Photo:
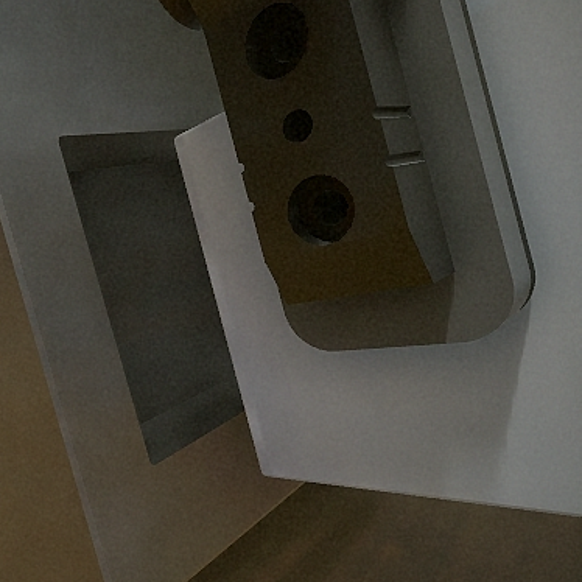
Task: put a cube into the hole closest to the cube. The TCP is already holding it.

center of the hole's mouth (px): (215,267)
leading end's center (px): (310,273)
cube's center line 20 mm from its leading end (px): (436,247)
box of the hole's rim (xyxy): [56, 125, 327, 467]
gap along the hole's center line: 12.3 mm
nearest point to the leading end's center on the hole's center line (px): (273,251)
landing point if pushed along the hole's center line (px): (251,286)
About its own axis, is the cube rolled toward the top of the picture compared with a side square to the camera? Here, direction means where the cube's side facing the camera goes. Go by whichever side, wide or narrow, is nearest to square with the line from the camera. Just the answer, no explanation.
no
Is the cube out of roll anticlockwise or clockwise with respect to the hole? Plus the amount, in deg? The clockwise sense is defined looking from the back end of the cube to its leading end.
1° clockwise
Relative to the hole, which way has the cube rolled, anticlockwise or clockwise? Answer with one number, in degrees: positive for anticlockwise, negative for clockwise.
-1
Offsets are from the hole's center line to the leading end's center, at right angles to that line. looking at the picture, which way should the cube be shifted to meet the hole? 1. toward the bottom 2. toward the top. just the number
2
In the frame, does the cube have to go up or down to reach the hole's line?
It has to go up in the frame.
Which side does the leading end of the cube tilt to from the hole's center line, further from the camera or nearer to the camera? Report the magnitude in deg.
1° further
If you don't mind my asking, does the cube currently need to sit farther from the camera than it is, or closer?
closer
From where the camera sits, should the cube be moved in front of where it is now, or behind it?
in front
